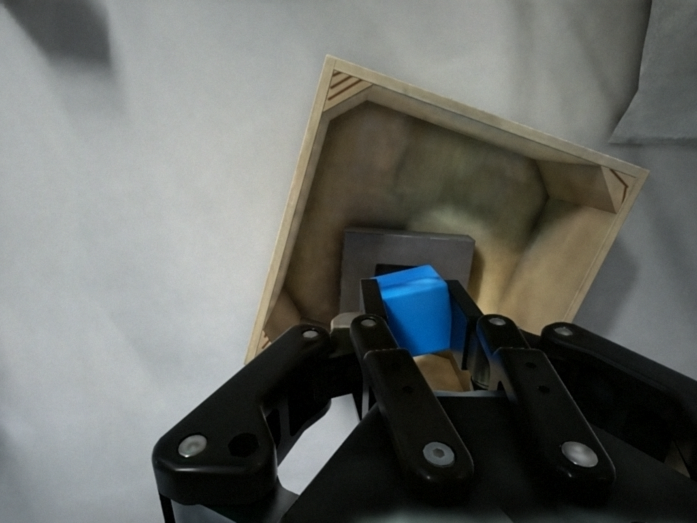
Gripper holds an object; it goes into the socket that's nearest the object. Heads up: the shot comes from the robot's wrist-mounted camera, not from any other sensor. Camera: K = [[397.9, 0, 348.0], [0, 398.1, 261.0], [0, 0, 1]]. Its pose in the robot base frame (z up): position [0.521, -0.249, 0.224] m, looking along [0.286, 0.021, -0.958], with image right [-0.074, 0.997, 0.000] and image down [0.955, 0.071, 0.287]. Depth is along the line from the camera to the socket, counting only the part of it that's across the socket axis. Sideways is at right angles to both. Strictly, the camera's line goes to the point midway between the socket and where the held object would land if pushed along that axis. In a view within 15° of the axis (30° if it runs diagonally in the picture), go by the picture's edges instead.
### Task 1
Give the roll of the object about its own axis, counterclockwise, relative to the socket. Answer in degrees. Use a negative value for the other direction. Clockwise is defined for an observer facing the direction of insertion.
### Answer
17
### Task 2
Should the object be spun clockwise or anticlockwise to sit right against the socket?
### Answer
clockwise
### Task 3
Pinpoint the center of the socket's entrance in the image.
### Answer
(401, 290)
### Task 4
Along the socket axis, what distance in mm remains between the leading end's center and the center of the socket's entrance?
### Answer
31 mm
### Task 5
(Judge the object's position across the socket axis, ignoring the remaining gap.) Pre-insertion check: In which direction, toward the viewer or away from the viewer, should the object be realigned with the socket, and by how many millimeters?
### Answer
Away from the viewer, 8 mm
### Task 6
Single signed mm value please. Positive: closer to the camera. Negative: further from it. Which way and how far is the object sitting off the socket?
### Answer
8
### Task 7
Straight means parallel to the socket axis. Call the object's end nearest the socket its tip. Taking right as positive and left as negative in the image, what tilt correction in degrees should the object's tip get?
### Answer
2°
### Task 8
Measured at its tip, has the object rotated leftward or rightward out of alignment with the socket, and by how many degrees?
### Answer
Leftward, 2°
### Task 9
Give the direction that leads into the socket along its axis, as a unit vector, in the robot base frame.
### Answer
[0.00, 0.00, -1.00]
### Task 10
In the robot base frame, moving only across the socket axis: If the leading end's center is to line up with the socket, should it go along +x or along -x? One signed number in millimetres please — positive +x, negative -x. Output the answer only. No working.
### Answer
7
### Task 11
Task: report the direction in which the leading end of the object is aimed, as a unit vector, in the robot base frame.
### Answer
[0.05, -0.03, -1.00]
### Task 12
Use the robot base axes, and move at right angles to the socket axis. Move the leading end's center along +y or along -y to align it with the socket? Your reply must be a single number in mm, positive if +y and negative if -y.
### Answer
3
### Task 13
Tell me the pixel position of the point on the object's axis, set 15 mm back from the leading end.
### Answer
(409, 311)
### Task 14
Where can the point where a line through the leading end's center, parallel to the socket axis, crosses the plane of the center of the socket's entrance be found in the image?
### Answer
(396, 277)
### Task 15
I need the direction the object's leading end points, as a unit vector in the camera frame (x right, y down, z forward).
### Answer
[-0.03, -0.24, 0.97]
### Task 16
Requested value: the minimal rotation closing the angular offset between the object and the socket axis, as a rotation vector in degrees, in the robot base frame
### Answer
[1, 3, 0]
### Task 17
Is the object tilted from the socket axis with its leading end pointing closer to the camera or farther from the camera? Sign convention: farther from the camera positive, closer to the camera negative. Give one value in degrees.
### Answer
2
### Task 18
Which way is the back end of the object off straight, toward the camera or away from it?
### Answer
Toward the camera, by 2°.
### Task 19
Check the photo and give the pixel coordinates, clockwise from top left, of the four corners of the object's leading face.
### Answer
(366, 278), (430, 263), (440, 319), (378, 333)
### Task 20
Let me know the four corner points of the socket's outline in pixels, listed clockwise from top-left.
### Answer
(375, 263), (432, 267), (425, 316), (370, 313)
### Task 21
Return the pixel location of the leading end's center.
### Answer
(403, 299)
